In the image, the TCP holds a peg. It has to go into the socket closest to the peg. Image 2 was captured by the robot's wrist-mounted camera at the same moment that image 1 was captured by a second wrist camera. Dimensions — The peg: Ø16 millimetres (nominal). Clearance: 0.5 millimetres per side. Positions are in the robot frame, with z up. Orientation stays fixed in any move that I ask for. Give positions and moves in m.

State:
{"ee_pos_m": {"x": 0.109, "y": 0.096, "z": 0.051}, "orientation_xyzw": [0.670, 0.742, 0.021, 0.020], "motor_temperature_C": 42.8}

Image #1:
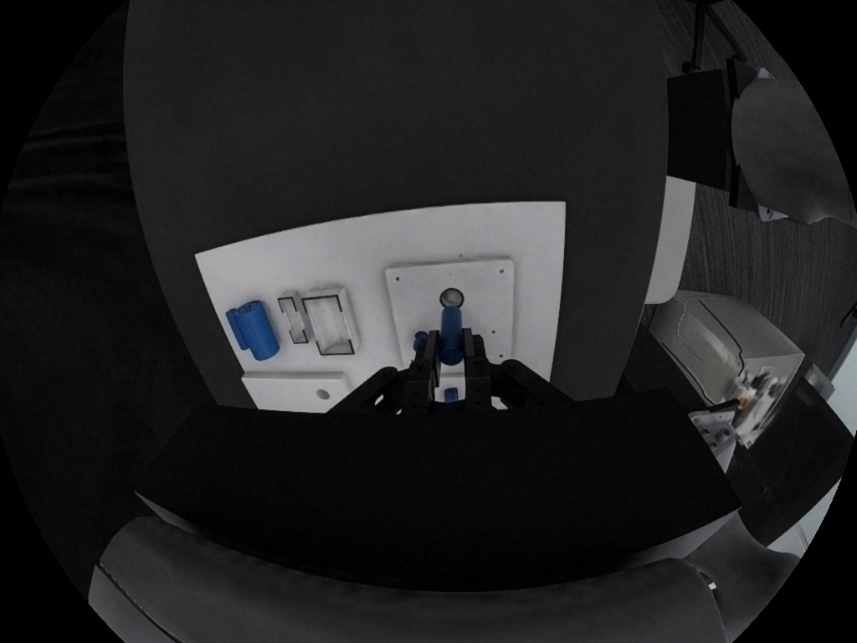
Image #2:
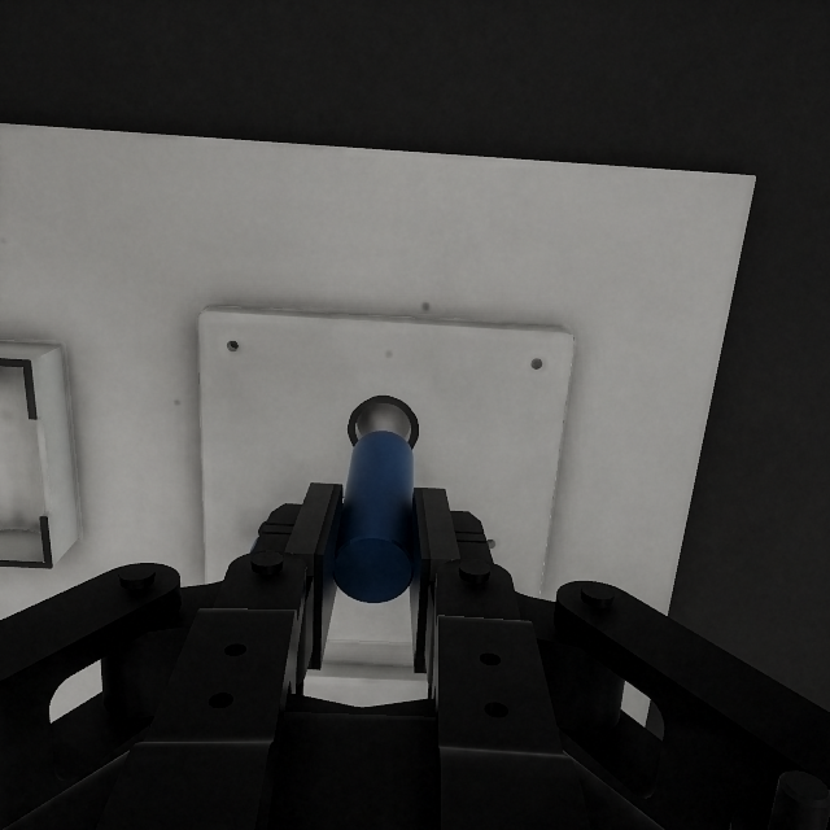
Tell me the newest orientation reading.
[0.670, 0.742, 0.021, 0.020]

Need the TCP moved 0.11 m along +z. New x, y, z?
{"x": 0.109, "y": 0.096, "z": 0.161}
